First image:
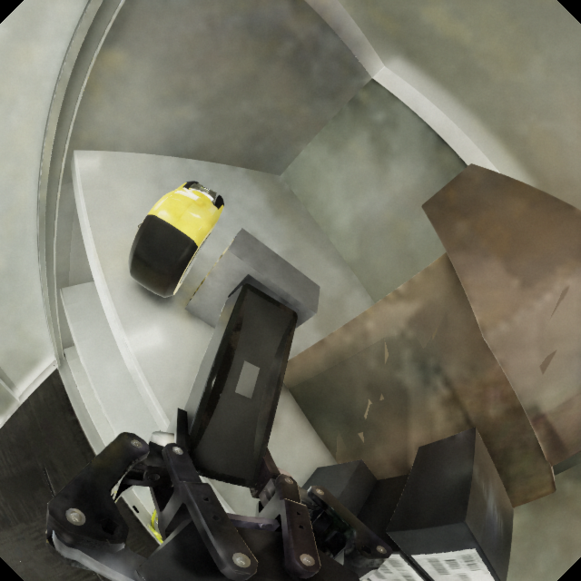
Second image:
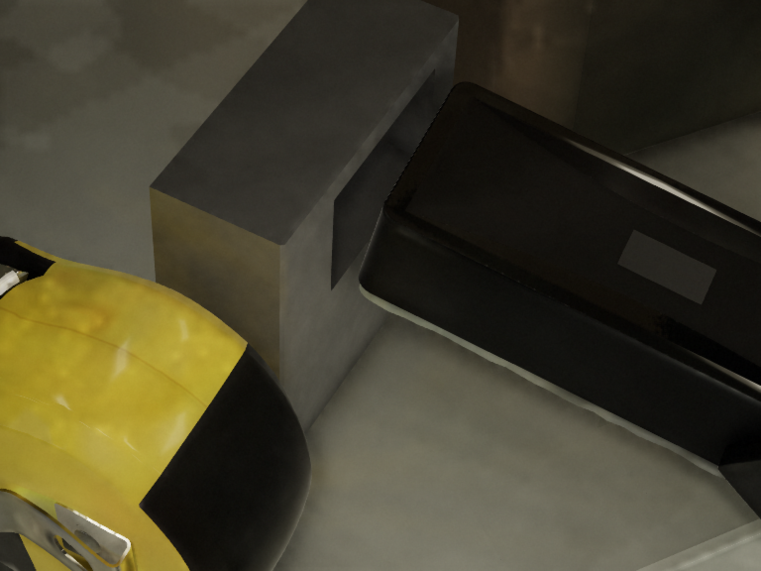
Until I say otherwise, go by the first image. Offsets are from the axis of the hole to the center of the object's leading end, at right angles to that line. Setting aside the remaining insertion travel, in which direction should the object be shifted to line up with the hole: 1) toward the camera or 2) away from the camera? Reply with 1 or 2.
2

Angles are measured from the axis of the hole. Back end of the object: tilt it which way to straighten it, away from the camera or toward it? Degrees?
Toward the camera, 12°
